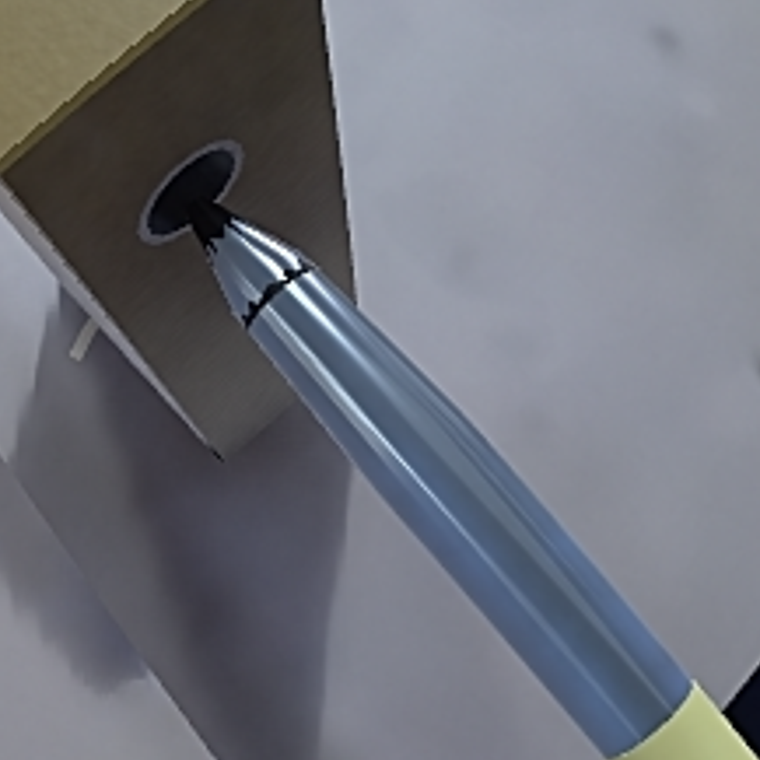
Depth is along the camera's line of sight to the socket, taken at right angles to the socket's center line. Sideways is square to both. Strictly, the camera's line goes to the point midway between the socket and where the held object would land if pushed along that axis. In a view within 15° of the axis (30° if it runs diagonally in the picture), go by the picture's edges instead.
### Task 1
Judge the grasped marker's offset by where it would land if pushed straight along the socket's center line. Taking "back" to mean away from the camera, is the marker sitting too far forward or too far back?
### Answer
too far forward
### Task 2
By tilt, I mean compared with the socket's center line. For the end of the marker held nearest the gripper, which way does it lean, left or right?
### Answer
left
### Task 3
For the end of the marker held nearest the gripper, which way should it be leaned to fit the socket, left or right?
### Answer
right
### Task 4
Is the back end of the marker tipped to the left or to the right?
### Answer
left
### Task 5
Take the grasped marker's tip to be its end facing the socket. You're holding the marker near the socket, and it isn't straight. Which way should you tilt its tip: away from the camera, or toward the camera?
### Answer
away
